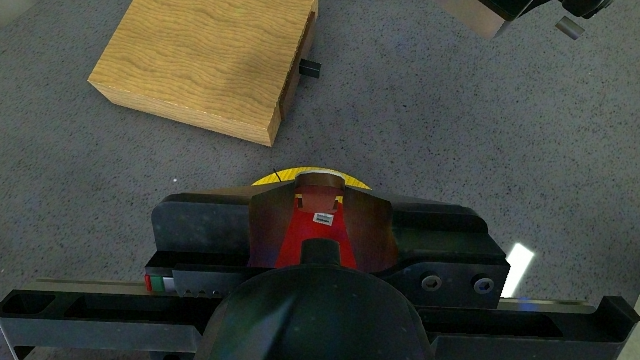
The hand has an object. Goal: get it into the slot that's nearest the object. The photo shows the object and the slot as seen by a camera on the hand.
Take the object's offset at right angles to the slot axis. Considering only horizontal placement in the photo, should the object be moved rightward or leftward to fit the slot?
It should be moved rightward.
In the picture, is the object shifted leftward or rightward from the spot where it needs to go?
It's shifted leftward.
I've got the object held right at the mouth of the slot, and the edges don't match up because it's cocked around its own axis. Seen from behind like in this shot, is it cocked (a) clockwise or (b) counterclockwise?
b
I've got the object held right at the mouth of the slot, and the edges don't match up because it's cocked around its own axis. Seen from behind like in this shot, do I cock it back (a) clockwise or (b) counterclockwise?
a
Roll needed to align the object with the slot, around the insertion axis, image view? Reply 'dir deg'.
cw 12
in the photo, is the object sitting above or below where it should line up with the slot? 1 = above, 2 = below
1
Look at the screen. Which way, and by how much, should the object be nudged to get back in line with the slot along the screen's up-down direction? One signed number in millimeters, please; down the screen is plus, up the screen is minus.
+3.7 mm
